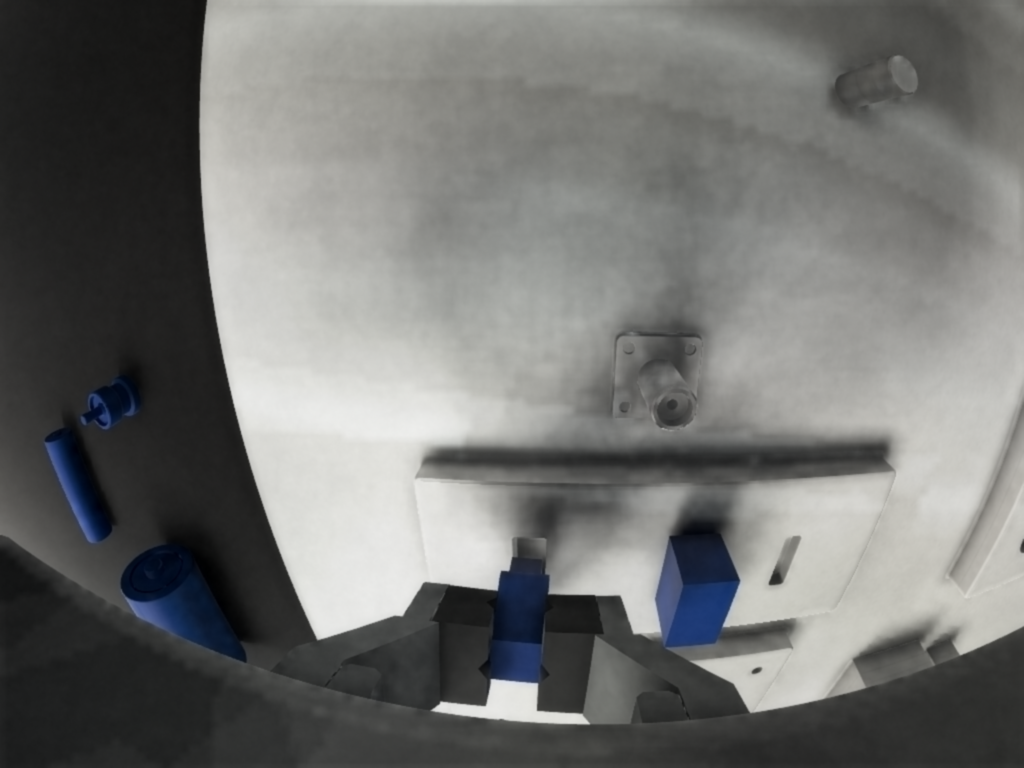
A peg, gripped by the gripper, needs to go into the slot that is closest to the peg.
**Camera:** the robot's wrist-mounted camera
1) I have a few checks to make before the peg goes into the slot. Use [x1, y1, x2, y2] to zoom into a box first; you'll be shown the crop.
[380, 498, 650, 768]
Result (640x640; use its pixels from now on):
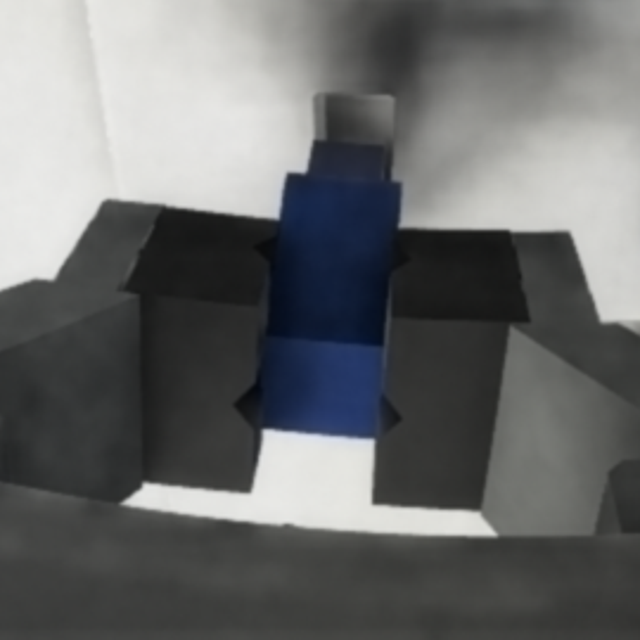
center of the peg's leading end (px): (341, 226)
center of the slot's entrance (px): (354, 168)
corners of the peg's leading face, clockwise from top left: (312, 139), (385, 145), (368, 305), (301, 298)
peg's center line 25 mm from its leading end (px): (321, 388)
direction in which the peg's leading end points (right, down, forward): [0.08, -0.09, 0.99]
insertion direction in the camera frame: [0.09, -0.36, 0.93]
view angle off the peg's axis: 31 deg
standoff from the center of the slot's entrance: 5.6 mm
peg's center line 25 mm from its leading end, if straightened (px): (318, 443)
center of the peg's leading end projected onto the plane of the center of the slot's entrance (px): (345, 185)
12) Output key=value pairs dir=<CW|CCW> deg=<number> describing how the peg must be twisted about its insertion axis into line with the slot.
dir=CCW deg=4
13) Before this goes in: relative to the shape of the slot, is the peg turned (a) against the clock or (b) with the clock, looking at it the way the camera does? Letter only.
b
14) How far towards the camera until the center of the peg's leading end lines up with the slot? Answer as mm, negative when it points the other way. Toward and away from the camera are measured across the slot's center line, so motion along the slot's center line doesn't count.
2.5
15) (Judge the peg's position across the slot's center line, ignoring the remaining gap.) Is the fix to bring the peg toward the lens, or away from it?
Toward the lens, 2.5 mm.
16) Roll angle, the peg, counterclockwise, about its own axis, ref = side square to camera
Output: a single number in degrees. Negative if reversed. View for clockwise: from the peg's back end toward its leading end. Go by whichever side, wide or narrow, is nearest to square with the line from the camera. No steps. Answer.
1
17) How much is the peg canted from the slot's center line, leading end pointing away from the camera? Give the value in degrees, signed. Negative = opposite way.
16
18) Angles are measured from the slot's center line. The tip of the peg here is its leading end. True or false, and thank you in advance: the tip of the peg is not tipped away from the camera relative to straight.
False
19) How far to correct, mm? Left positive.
-0.7 mm
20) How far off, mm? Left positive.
0.7 mm
